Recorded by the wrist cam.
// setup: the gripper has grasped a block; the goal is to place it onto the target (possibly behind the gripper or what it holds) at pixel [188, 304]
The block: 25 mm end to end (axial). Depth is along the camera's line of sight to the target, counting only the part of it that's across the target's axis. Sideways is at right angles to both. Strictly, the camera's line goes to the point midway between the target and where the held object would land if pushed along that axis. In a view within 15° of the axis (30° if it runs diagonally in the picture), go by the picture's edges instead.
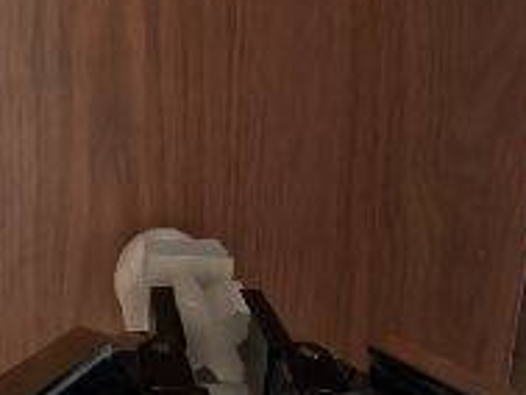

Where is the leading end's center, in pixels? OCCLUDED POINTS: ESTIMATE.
[198, 308]
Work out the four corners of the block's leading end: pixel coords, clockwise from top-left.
[170, 271], [241, 281], [226, 345], [157, 335]
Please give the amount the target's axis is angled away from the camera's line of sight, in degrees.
21
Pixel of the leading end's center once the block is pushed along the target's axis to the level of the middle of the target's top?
[196, 303]
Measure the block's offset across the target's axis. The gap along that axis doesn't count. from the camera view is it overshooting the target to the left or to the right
to the right
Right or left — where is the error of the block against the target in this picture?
Right
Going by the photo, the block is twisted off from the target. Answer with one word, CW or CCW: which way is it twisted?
CW
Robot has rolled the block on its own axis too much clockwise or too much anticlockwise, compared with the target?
clockwise
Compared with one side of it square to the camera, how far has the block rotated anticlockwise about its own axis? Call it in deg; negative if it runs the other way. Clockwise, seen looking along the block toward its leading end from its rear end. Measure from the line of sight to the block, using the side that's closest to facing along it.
-28
